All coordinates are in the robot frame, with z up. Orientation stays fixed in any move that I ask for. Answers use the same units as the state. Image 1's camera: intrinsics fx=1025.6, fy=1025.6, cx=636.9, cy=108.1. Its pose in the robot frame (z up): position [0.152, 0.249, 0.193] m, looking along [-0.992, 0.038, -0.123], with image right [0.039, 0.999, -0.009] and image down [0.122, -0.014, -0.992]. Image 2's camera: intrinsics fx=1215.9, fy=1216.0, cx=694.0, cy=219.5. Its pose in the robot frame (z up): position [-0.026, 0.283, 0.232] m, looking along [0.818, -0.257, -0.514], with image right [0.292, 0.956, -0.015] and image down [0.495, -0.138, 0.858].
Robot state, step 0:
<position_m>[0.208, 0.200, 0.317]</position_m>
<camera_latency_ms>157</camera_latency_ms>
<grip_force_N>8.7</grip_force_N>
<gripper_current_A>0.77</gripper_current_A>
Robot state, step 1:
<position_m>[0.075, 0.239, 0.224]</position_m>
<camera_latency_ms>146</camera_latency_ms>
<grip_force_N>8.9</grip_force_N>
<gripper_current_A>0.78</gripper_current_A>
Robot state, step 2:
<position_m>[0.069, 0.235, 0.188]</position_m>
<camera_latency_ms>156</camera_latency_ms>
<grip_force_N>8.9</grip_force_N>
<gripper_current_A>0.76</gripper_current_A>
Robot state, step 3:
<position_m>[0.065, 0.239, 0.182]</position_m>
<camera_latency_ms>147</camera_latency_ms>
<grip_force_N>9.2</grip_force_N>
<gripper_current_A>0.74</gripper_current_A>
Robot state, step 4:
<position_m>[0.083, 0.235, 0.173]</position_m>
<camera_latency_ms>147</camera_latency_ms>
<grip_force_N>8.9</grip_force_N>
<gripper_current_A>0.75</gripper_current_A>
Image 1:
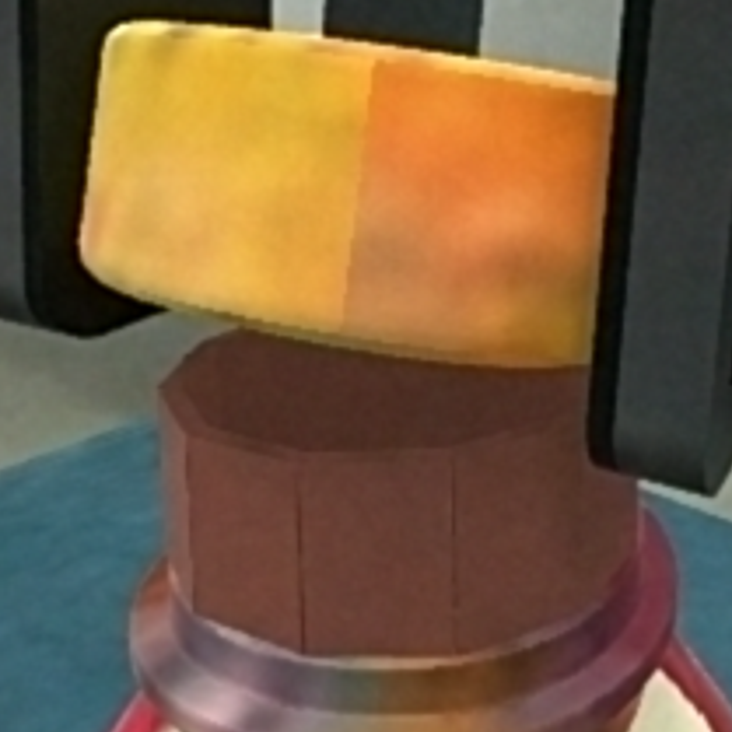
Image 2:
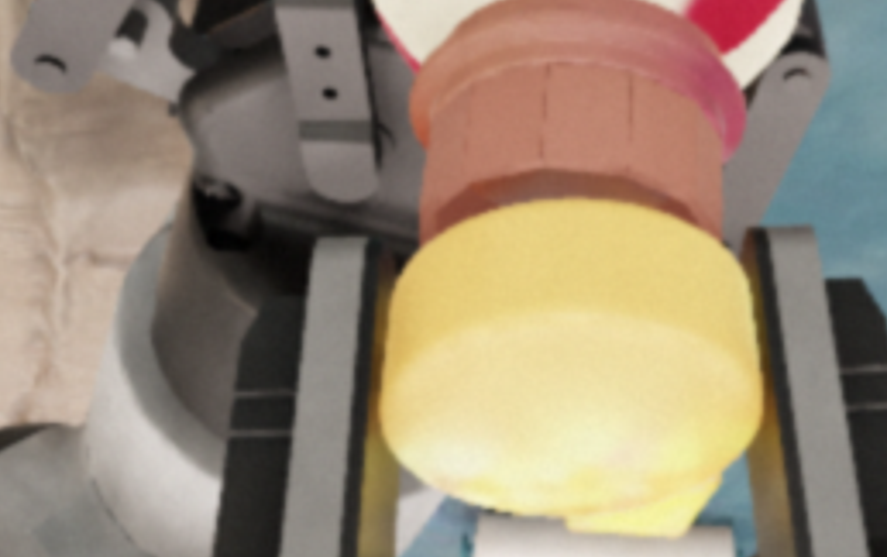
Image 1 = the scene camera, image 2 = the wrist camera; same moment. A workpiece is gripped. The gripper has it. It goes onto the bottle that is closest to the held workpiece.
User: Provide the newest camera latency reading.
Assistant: 147 ms
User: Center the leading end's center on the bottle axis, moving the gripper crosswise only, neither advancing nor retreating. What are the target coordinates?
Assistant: [0.080, 0.235, 0.173]
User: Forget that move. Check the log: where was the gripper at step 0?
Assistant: [0.208, 0.200, 0.317]
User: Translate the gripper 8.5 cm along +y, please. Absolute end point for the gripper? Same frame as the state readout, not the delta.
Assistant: [0.083, 0.320, 0.173]
